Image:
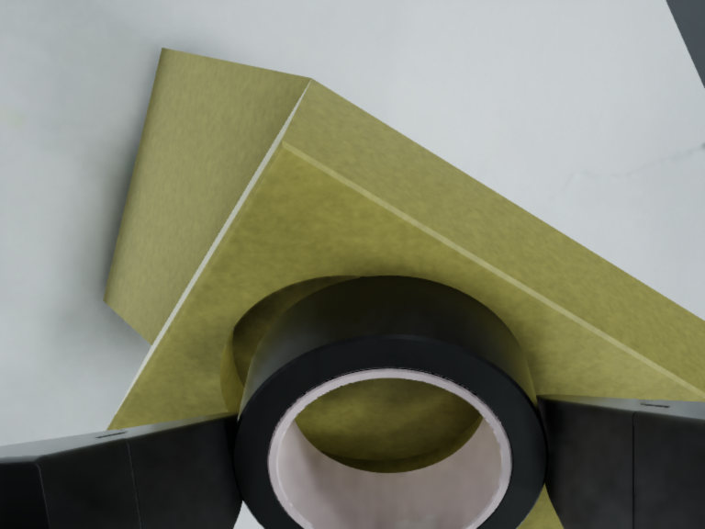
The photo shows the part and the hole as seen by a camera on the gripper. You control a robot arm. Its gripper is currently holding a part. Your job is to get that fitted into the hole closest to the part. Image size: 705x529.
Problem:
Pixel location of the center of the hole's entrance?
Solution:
[357, 394]
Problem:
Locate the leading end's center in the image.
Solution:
[387, 396]
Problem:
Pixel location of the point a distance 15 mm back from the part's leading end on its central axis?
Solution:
[388, 449]
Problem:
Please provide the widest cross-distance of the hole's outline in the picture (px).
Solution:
282
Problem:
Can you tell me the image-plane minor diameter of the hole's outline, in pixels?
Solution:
215
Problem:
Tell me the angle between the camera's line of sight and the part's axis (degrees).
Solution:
37.5
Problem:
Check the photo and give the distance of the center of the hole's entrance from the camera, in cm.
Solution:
16.9 cm
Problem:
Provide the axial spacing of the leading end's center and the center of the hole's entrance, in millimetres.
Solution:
4
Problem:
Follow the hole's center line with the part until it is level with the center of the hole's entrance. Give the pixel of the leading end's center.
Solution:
[389, 383]
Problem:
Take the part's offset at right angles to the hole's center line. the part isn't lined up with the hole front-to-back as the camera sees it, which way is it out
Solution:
forward, toward the camera
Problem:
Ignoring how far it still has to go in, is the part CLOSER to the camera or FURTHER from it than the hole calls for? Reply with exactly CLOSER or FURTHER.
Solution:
CLOSER
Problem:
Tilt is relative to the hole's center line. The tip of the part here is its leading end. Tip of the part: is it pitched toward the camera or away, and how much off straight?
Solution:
Away, 3.8°
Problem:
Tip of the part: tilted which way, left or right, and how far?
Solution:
5.3° to the left
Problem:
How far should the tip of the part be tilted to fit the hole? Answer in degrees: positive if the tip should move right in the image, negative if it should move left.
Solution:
+5.3°
